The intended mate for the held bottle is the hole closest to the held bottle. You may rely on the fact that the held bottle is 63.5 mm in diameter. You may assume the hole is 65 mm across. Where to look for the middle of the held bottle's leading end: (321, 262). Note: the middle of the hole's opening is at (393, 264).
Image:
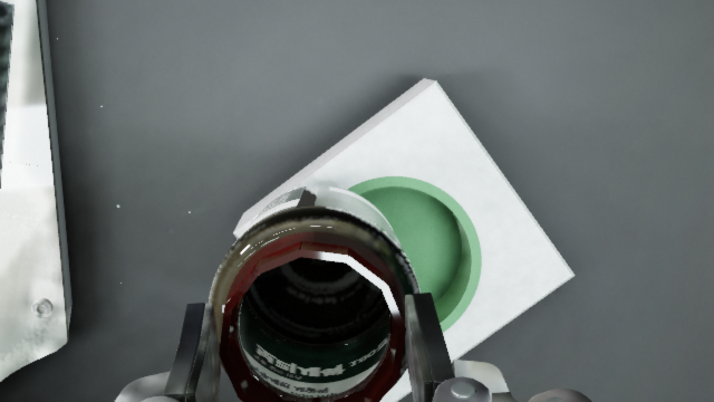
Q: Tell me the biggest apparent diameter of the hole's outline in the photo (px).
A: 158 px

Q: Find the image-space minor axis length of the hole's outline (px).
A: 151 px

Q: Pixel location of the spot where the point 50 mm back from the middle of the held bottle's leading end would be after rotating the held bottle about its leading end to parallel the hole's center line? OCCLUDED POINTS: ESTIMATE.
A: (320, 300)

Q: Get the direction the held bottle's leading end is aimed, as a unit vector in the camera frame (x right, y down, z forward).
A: [-0.03, -0.10, 0.99]

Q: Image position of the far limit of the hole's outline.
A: (403, 338)

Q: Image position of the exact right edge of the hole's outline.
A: (471, 252)

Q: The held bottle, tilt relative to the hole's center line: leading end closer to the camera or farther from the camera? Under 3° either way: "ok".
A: farther

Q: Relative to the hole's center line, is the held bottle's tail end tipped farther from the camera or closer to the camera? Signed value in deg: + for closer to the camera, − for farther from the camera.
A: 5

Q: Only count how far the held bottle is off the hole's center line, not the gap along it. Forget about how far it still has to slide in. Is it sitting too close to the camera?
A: Yes

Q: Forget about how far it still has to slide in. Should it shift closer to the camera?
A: No

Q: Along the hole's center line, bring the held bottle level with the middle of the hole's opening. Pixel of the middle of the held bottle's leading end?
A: (321, 259)

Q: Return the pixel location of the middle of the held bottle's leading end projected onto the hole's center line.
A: (394, 267)

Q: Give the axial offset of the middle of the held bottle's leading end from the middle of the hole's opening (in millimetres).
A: 6 mm

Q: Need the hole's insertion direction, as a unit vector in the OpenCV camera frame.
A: [-0.04, -0.18, 0.98]

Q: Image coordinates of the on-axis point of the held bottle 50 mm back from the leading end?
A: (318, 289)

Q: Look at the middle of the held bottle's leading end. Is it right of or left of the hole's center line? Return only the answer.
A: left
